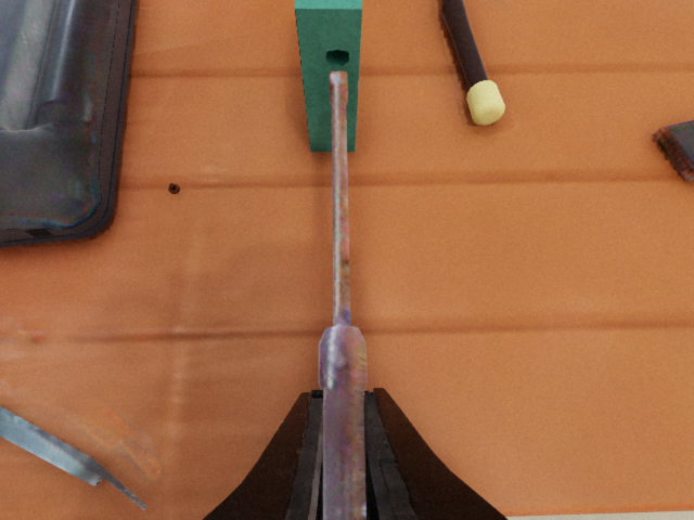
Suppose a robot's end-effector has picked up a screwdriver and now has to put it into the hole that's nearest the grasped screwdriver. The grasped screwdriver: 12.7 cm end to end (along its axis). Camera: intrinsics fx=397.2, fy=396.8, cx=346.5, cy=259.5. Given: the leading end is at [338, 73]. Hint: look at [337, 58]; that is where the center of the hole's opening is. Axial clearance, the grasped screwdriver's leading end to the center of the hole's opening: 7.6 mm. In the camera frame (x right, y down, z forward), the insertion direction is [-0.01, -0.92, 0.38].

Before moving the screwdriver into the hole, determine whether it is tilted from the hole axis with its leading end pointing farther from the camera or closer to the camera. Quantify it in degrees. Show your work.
If it were straight, the screwdriver would be seen about 42° from end-on
It's seen about 51° from end-on
Its back end leans 51 - 42 = 9° farther from the camera, so its leading end points closer to the camera
Answer: 9° closer
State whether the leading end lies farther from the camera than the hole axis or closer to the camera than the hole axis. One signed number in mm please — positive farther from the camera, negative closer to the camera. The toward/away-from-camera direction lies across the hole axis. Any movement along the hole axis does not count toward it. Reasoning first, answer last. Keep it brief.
Leading end at [338, 73], hole at [337, 58]
Gap along the axis ≈ 7.6 mm
Pushed straight in, it lands at [338, 54]
Its miss has a component of 4.4 px closer to the camera
Scale that way ≈ 2.86 px/mm
Offset = 4.4 / 2.86 = 1.5 mm
Answer: -1.5
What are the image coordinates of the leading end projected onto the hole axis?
[337, 77]
